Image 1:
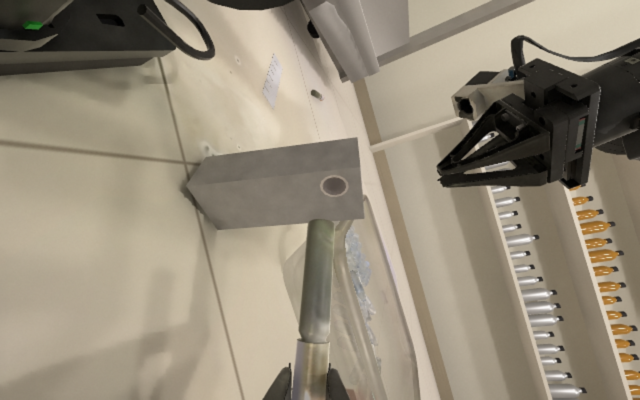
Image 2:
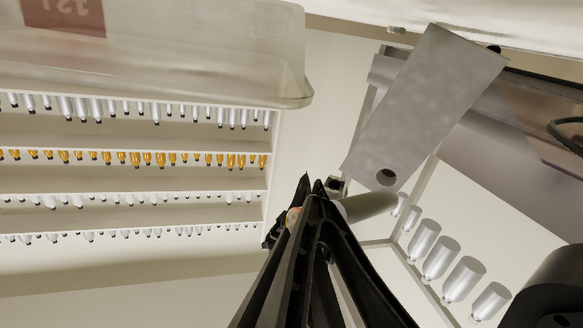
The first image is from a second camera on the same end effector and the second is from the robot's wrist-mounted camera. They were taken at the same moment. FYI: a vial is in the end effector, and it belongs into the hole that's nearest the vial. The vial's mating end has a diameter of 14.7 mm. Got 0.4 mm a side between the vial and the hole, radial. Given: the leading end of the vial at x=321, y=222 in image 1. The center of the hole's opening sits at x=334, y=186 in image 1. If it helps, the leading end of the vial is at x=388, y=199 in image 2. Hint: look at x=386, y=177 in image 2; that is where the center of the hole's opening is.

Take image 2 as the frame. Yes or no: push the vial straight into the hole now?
No. Tilt the vial's back end 22 deg right and 12 deg farther from the camera, pivoting on its leading end. Shift the vial 7 mm left and 4 mm farther from the camera. Then guide it straight in.
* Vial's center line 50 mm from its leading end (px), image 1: x=314, y=326
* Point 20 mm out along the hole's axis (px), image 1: x=333, y=208
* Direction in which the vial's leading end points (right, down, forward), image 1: [0.07, -0.93, 0.36]
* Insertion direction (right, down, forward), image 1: [0.06, -0.69, 0.72]
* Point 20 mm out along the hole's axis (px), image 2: x=380, y=189
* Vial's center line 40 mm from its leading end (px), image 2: x=352, y=209
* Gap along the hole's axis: 35 mm
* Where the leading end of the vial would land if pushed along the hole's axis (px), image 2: x=396, y=176
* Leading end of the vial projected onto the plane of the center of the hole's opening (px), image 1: x=324, y=180

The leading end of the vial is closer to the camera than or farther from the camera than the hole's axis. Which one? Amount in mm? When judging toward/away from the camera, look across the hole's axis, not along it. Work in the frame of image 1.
Closer, 5 mm

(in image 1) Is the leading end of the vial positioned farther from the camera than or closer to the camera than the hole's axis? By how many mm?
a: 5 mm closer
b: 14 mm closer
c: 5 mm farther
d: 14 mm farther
a
